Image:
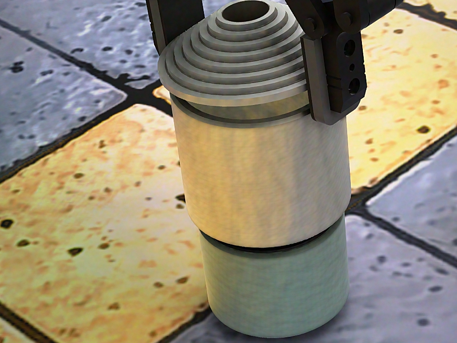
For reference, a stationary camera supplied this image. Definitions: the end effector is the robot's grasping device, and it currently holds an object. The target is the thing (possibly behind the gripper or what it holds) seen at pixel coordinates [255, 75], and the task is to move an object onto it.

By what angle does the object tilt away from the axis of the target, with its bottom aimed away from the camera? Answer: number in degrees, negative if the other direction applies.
-5.0
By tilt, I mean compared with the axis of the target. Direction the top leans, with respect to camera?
Away from the camera.
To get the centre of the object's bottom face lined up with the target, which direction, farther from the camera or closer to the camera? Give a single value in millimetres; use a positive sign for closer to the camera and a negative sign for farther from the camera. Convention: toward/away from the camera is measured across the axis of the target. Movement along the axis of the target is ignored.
+0.1
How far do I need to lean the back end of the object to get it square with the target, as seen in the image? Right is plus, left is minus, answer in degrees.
2.6°
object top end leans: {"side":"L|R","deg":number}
{"side":"L","deg":2.6}
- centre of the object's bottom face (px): [253, 59]
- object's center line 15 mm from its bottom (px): [247, 25]
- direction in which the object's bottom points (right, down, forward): [0.15, 0.84, 0.52]
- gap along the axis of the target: 7.5 mm
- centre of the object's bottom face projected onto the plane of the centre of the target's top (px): [255, 75]
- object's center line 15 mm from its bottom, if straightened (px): [249, 26]
